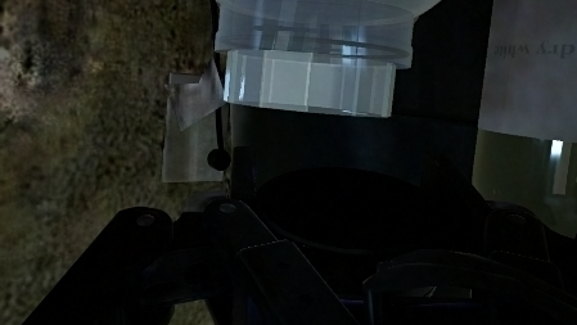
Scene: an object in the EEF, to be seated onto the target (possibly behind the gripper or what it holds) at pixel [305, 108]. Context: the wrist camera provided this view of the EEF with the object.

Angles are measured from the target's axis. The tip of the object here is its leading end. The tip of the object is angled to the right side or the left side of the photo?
It is angled to the left side.

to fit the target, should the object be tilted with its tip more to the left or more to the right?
right

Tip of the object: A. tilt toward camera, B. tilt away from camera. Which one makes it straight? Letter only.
B

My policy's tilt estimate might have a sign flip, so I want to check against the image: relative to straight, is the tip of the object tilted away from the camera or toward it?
The tip is tilted toward the camera.

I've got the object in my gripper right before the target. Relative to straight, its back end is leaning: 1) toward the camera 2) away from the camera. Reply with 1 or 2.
2

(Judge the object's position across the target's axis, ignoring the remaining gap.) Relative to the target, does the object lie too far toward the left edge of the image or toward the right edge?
It lies too far toward the right edge.

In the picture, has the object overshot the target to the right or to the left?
It has overshot to the right.
